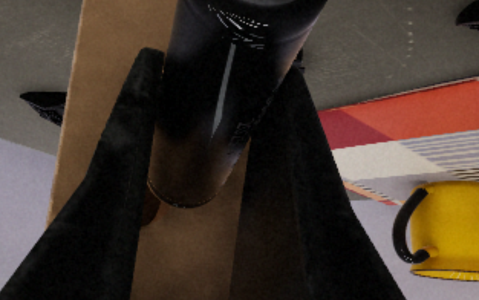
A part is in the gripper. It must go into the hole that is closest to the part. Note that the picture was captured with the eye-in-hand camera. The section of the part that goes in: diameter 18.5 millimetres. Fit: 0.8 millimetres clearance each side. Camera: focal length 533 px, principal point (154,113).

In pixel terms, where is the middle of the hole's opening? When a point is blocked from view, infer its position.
(135,182)
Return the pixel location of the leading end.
(183,172)
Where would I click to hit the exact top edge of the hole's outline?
(136,140)
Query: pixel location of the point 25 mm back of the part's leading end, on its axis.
(202,123)
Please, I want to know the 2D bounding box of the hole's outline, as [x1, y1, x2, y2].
[92, 141, 176, 226]
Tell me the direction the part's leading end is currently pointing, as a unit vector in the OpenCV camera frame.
[-0.09, 0.47, 0.88]
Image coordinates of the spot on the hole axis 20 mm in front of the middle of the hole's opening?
(155,164)
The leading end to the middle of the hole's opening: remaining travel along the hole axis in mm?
5 mm
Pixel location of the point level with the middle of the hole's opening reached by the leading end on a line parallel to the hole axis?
(178,176)
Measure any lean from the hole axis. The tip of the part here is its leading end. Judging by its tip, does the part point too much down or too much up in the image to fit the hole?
down
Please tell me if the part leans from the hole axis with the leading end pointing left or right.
right
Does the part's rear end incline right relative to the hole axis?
no
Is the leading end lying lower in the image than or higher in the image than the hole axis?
higher
